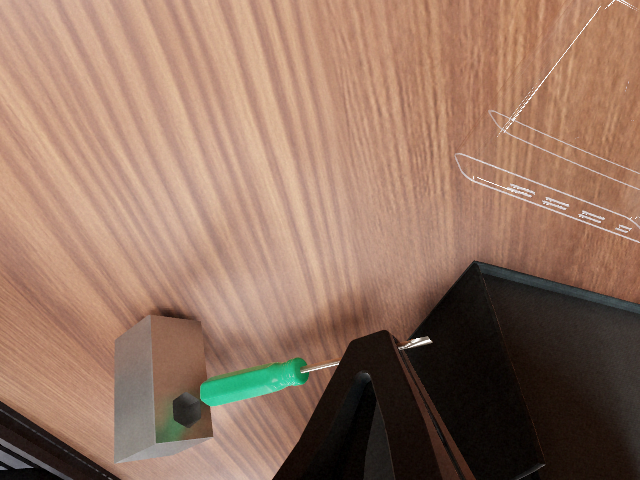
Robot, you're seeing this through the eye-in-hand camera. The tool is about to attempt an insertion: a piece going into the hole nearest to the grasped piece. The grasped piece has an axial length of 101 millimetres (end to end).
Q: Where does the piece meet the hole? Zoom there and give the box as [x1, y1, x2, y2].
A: [160, 310, 300, 450]
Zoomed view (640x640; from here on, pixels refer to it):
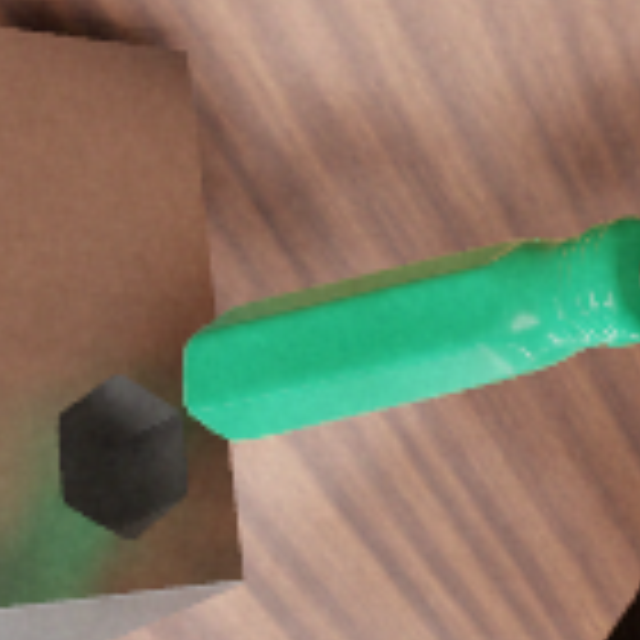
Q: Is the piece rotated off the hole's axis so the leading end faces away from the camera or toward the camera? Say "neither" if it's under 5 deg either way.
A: neither
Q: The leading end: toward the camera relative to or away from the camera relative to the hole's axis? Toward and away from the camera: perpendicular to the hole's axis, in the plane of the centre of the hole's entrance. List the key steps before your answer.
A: Leading end at x=216, y=378, hole at x=124, y=455
Gap along the axis ≈ 5.5 mm
Pushed straight in, it lands at x=179, y=397
Its miss has a component of 73.7 px away from the camera
Scale that way ≈ 9.51 px/mm
Offset = 73.7 / 9.51 = 7.7 mm
So: Away
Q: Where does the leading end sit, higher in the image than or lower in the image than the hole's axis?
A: Higher
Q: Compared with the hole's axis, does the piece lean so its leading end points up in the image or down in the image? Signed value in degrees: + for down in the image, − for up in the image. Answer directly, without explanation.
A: -9
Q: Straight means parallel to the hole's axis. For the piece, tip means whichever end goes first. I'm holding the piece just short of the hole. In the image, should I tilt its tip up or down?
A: Down
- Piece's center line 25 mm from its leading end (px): x=409, y=332
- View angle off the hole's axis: 37 deg
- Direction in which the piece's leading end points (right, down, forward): [-0.79, 0.34, 0.51]
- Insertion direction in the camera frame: [-0.74, 0.49, 0.46]
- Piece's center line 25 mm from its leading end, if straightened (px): x=396, y=284
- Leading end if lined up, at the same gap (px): x=161, y=436
